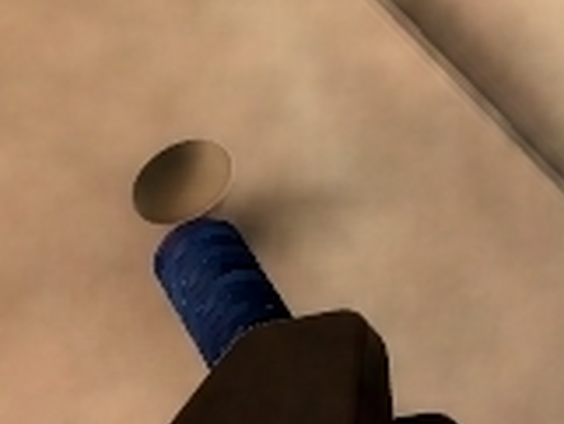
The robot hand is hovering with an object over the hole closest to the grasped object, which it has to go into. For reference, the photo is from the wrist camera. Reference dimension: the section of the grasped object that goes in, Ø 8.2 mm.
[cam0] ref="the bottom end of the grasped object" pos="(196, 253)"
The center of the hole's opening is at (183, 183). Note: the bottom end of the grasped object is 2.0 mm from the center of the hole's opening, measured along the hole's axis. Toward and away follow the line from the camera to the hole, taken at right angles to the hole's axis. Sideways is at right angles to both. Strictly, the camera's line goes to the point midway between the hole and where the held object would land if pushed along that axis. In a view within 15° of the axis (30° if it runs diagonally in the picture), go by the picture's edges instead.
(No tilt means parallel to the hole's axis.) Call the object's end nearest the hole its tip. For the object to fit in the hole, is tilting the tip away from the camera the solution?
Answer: No
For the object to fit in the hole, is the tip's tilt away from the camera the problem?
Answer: Yes
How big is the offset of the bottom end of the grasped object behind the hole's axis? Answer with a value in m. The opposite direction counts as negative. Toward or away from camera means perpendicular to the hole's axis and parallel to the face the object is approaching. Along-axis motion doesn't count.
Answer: 0.0063
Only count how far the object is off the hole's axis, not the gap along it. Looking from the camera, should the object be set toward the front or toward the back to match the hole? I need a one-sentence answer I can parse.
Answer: It should be set toward the front.
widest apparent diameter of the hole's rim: 106 px
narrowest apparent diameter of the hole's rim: 73 px
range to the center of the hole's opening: 16.4 cm
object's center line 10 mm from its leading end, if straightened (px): (242, 330)
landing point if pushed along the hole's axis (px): (188, 239)
